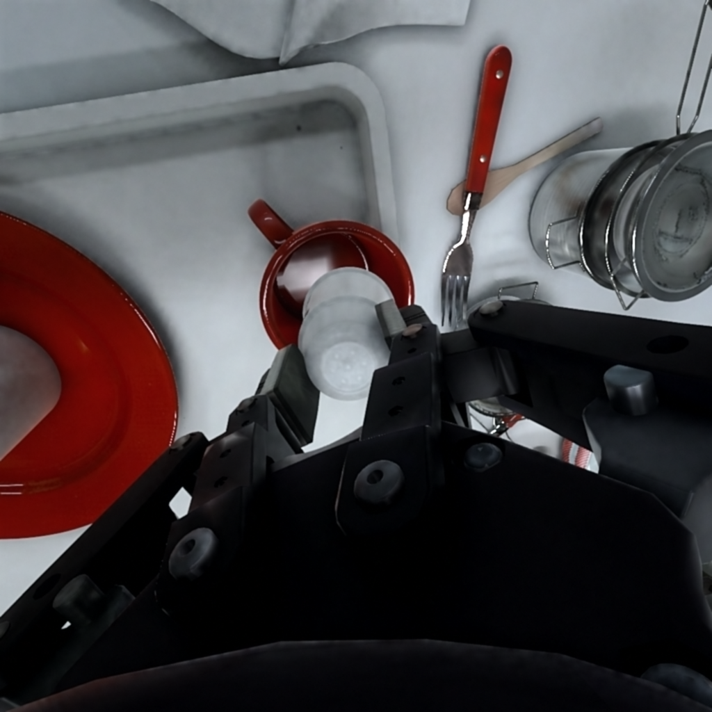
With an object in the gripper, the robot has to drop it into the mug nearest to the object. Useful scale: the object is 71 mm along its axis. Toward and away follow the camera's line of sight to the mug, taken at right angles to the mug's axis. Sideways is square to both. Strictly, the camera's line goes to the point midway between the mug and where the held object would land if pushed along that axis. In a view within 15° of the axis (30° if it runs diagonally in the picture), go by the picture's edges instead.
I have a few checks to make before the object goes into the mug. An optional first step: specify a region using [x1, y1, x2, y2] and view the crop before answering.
[200, 130, 460, 390]
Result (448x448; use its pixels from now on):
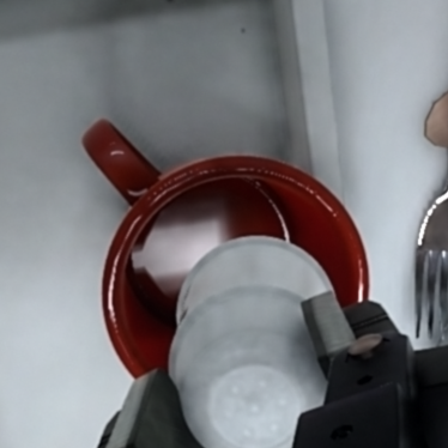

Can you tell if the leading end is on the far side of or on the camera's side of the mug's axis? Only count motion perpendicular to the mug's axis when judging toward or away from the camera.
camera's side

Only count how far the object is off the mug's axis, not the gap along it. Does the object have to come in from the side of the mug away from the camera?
No

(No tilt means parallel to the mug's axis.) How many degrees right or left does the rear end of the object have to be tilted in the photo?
8° right.

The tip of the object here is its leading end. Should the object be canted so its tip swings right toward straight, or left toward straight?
Left

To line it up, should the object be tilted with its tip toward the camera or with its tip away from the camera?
Tilt it 7° with its tip toward the camera.

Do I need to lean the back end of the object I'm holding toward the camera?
No.
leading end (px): (257, 316)
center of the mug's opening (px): (242, 299)
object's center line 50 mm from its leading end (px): (255, 373)
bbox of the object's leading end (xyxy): [178, 236, 337, 390]
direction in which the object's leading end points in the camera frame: [-0.01, -0.35, 0.94]
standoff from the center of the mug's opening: 36.8 mm
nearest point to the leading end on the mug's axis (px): (260, 334)
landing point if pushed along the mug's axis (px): (239, 284)
